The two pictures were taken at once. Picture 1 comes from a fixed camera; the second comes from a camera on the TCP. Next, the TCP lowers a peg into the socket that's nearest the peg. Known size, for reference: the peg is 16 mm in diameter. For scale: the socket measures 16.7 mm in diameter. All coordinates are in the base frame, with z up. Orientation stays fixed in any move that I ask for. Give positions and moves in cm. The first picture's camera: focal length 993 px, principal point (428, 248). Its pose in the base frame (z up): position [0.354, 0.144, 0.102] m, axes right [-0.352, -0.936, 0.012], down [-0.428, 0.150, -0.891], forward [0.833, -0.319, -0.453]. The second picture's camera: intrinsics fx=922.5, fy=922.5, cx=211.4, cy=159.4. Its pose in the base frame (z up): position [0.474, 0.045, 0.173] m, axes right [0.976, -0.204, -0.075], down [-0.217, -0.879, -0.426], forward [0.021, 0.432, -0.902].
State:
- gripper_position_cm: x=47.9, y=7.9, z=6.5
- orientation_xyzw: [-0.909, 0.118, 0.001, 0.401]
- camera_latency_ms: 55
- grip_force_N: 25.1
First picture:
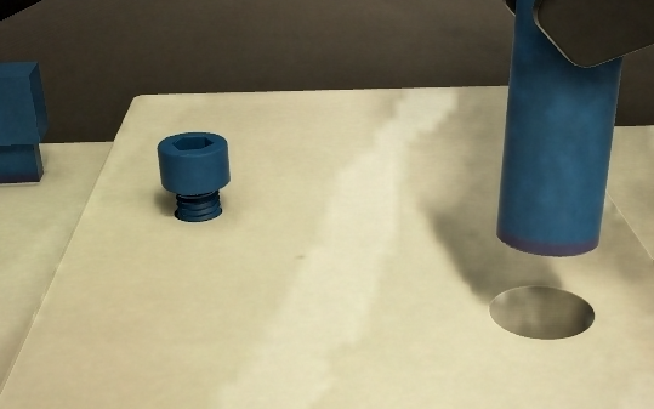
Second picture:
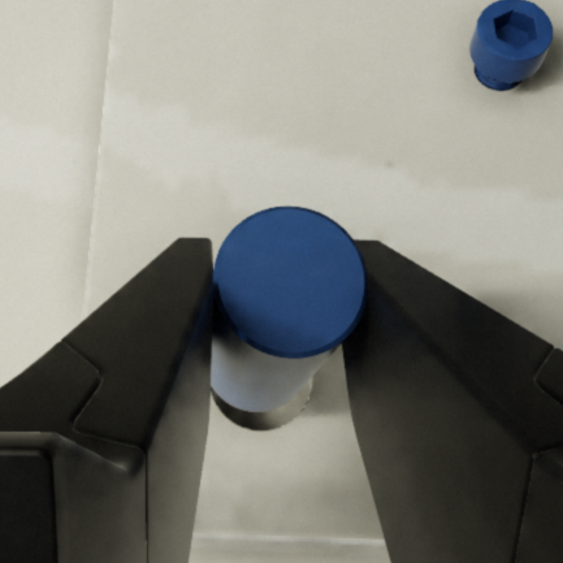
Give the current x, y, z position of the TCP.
x=47.9, y=7.9, z=6.5
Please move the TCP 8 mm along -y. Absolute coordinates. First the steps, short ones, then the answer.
Now at x=47.9, y=7.9, z=6.5
Move by x=0.0, y=-0.8, z=0.0
x: 47.9 + 0.0 = 47.9
y: 7.9 - 0.8 = 7.1
z: 6.5 + 0.0 = 6.5
Final answer: x=47.9, y=7.1, z=6.5
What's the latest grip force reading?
25.1 N
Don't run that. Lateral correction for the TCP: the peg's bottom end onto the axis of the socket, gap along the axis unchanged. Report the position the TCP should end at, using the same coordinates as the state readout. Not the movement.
x=47.9, y=7.9, z=6.5
